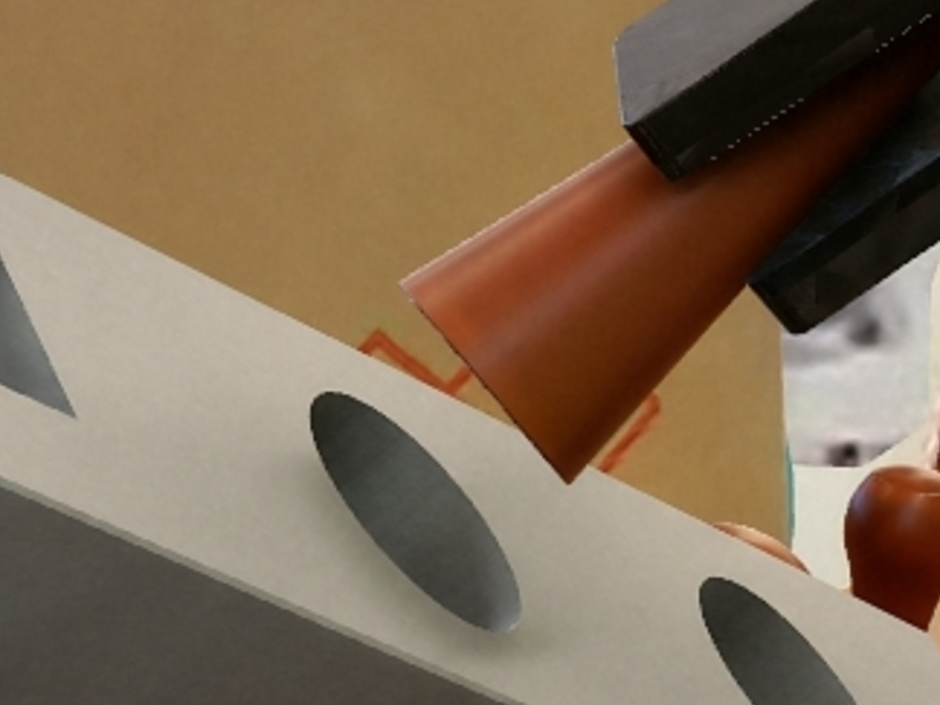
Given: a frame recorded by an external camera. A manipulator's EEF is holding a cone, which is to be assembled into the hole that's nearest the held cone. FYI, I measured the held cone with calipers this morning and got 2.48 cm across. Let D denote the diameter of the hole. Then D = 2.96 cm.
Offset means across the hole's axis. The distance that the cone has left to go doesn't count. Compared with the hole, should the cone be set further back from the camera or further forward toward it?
Further back

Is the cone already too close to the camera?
Yes

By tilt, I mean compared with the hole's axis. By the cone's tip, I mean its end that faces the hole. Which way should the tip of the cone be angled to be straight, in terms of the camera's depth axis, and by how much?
Away from the camera, 18°

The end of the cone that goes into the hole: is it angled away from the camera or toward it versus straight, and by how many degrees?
Toward the camera, 18°
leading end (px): (482, 385)
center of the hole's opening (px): (416, 511)
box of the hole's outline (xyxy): [309, 392, 520, 632]
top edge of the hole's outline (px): (316, 395)
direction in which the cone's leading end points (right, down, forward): [-0.77, 0.64, -0.02]
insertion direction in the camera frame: [-0.73, 0.62, 0.29]

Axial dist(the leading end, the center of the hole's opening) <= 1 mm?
no
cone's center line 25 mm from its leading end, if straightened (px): (678, 216)
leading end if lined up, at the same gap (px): (561, 386)
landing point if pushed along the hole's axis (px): (333, 513)
